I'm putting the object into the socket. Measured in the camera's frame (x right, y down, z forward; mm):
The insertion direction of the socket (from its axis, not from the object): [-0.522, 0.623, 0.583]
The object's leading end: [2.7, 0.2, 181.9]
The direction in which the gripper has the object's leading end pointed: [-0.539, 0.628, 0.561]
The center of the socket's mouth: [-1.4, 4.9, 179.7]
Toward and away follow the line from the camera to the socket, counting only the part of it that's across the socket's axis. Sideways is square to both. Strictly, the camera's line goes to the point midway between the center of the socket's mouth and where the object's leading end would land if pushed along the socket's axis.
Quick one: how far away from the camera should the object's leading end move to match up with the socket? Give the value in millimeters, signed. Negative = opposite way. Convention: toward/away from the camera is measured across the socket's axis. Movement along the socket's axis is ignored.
-5.4
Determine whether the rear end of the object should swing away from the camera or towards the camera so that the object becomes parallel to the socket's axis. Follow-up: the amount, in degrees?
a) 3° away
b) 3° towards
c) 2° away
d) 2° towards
d
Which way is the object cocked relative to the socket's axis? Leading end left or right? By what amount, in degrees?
1° left
